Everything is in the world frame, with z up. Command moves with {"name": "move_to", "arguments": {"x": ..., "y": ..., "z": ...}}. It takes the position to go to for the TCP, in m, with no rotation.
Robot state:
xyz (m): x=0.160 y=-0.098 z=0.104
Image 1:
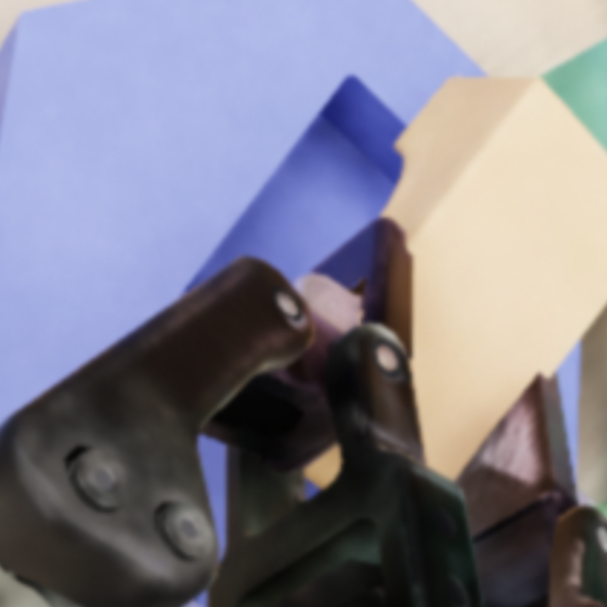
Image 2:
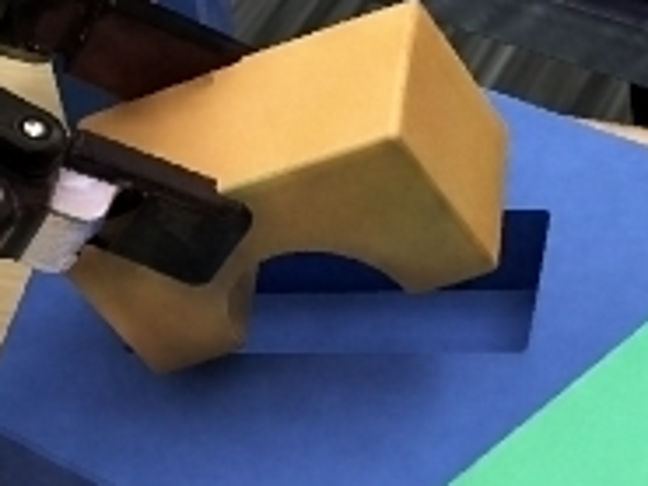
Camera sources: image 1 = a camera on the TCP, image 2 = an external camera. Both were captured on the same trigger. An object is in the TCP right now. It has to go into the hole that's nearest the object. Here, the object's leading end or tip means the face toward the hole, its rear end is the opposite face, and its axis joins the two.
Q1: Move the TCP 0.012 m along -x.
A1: {"name": "move_to", "arguments": {"x": 0.148, "y": -0.098, "z": 0.104}}

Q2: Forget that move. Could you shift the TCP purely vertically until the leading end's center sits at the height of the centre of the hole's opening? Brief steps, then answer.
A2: Now at x=0.160 y=-0.098 z=0.104
Move by x=0.000 y=0.000 z=-0.014
x: 0.160 + 0.000 = 0.160
y: -0.098 + 0.000 = -0.098
z: 0.104 - 0.014 = 0.090
Answer: {"name": "move_to", "arguments": {"x": 0.160, "y": -0.098, "z": 0.090}}
